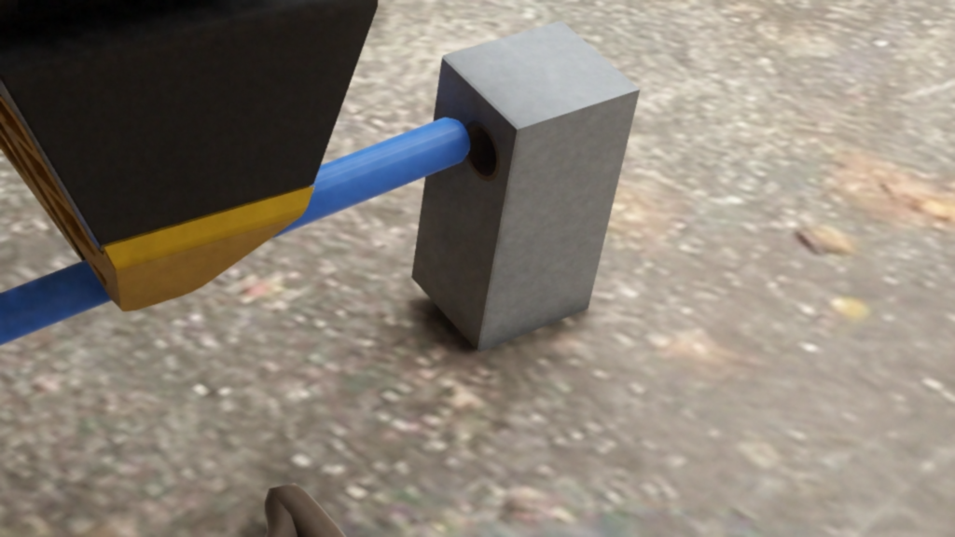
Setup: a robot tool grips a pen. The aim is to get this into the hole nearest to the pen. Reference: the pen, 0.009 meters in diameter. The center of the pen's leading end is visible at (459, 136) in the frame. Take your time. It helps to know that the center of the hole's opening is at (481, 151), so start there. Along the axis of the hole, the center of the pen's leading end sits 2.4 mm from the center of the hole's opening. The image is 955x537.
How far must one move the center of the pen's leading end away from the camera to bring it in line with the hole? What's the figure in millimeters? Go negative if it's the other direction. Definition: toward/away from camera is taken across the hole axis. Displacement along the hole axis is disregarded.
-2
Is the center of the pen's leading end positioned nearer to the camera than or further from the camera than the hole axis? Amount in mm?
Further, 2 mm
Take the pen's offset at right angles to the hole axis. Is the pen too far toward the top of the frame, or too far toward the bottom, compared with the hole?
Too far toward the top
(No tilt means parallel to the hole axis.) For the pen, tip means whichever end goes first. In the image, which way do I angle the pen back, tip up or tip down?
Tip down
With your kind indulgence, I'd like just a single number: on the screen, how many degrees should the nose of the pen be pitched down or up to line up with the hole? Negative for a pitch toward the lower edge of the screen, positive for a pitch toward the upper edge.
-3°
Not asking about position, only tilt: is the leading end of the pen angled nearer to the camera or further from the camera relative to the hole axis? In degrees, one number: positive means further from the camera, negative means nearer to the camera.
-3
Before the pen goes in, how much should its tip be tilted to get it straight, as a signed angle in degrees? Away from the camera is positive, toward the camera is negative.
+3°
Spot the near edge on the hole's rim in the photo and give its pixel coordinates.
(494, 147)
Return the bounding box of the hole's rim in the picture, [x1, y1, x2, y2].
[466, 125, 496, 176]
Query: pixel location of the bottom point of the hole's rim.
(489, 176)
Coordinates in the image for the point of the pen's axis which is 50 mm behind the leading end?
(226, 229)
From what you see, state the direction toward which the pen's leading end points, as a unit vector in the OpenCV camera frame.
[0.82, -0.36, 0.45]
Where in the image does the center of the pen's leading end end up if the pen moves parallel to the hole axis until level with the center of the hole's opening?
(470, 133)
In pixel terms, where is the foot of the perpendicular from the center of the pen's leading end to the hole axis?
(470, 154)
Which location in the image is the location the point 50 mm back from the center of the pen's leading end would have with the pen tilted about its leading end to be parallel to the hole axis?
(225, 212)
